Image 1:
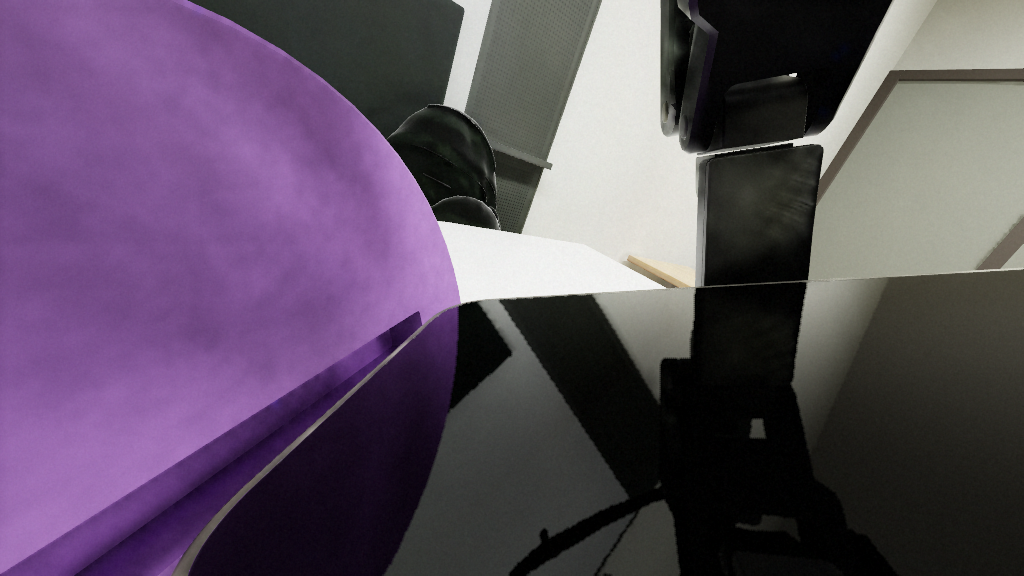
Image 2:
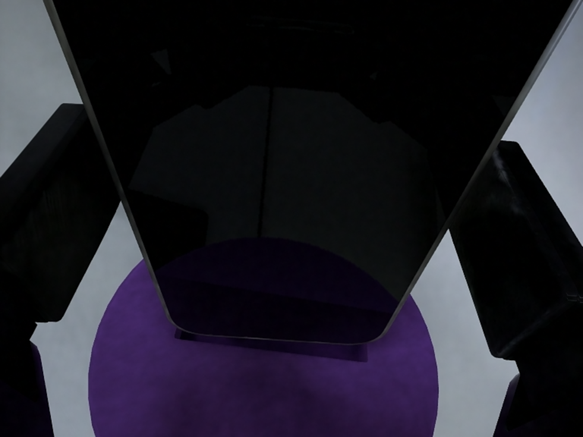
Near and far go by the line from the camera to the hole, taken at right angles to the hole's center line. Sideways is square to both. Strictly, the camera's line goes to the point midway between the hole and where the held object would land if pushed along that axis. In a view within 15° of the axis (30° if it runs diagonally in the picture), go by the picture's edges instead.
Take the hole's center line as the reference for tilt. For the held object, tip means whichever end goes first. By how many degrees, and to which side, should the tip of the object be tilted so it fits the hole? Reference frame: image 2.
4° to the left
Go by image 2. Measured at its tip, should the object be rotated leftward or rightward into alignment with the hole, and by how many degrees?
Leftward, 4°
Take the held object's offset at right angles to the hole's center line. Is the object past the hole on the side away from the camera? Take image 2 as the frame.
No
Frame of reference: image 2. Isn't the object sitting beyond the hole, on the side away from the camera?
No
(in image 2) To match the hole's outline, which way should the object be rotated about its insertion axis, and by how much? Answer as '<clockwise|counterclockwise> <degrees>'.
clockwise 2
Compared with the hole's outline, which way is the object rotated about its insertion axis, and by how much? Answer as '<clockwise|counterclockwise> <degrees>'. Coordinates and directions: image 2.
counterclockwise 2
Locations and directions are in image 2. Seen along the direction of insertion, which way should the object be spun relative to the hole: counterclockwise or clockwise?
It should be spun clockwise.
